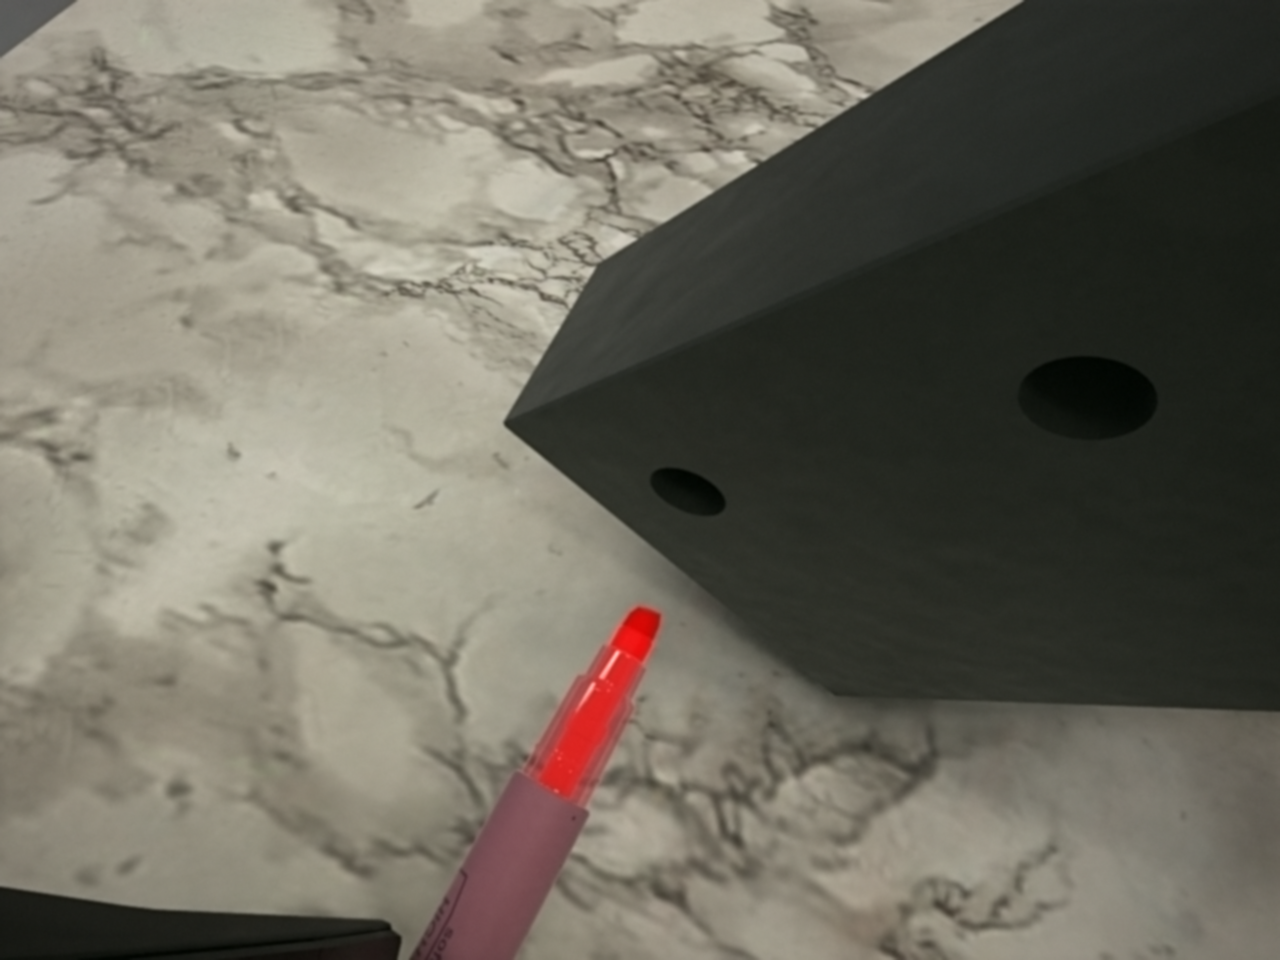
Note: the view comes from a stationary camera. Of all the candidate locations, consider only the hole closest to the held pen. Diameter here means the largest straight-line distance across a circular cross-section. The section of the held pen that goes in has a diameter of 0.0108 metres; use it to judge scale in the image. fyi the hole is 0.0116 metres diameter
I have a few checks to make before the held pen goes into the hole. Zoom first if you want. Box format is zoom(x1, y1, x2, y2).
zoom(400, 370, 990, 960)
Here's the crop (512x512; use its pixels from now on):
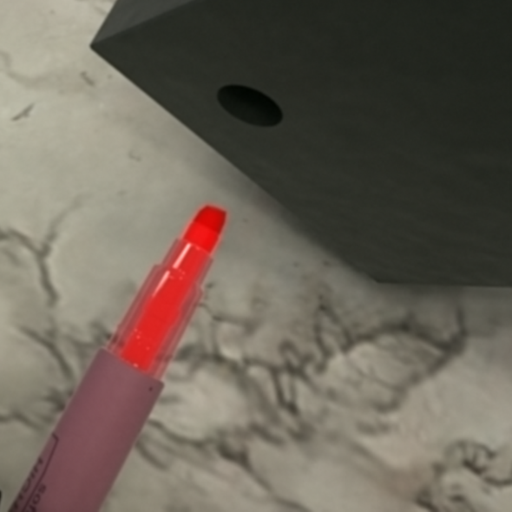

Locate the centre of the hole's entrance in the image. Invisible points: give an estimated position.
[249, 106]

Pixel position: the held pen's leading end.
[219, 204]

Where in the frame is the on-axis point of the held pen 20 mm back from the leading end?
[154, 325]

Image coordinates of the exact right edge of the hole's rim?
[282, 120]

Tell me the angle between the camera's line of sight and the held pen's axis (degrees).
79°

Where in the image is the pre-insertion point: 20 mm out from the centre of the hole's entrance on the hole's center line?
[203, 211]

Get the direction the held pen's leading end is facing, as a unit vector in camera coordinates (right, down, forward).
[0.47, -0.83, 0.31]

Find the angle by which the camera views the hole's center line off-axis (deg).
61°

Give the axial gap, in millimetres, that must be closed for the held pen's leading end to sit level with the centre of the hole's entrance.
18 mm

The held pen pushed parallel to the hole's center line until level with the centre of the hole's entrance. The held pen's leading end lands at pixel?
[259, 110]

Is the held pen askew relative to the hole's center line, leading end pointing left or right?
right

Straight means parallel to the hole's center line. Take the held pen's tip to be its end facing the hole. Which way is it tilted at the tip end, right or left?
right

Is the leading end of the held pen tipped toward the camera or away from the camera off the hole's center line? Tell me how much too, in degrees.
toward, 10°

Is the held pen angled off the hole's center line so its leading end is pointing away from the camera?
no
